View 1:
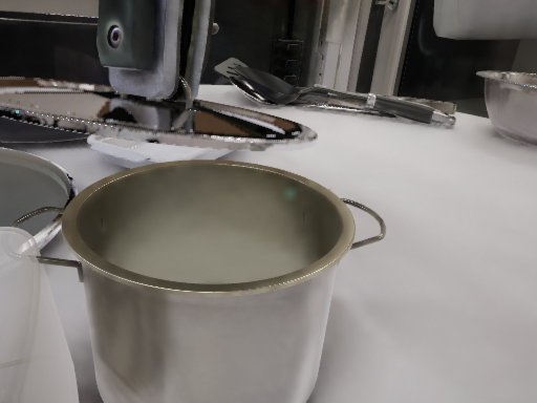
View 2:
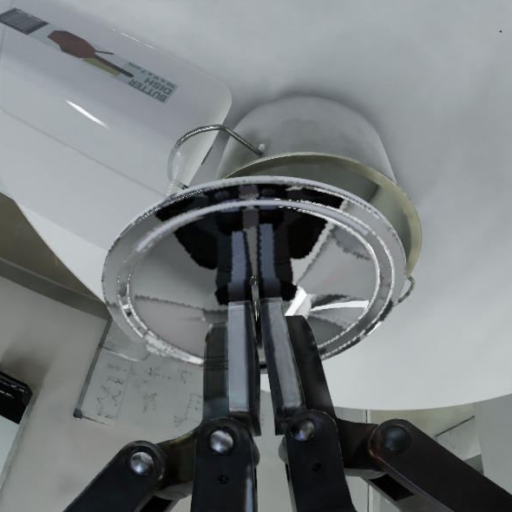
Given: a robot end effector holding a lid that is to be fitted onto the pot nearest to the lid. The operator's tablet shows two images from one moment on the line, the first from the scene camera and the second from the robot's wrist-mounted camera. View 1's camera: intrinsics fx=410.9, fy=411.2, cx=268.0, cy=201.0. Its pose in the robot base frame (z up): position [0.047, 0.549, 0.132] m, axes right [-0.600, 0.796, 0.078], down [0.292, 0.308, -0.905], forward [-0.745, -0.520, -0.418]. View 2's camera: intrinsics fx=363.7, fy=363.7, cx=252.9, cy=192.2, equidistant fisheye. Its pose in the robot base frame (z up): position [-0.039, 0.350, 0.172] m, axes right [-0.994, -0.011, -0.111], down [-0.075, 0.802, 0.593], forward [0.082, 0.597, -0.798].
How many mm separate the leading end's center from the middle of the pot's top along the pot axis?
32.5 mm

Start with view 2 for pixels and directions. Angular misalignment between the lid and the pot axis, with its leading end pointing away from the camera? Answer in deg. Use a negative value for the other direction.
0

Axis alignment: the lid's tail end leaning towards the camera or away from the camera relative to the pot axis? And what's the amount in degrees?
0°

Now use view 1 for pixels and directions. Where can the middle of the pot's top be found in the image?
(215, 205)

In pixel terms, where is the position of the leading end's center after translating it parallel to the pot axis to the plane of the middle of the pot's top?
(157, 210)

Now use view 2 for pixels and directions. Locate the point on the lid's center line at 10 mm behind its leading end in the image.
(258, 327)

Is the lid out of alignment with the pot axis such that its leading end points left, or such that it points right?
left

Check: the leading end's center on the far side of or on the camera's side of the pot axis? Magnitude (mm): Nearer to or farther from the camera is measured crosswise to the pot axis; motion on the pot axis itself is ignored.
camera's side, 11.4 mm

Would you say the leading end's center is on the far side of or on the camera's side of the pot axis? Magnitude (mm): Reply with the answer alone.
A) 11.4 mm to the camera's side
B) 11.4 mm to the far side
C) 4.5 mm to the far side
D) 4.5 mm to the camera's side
A

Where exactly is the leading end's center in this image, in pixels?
(256, 302)

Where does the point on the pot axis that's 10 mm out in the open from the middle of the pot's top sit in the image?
(304, 276)

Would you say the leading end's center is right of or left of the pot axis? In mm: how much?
left, 16.4 mm

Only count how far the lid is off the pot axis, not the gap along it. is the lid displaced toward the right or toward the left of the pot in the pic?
toward the left

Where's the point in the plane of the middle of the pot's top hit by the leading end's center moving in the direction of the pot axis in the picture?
(265, 235)

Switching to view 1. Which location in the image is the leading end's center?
(153, 114)

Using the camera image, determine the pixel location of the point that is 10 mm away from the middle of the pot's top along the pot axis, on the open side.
(216, 179)

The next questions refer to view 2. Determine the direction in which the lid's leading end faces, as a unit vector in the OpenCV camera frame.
[-0.06, -0.59, 0.81]

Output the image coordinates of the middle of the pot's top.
(304, 258)
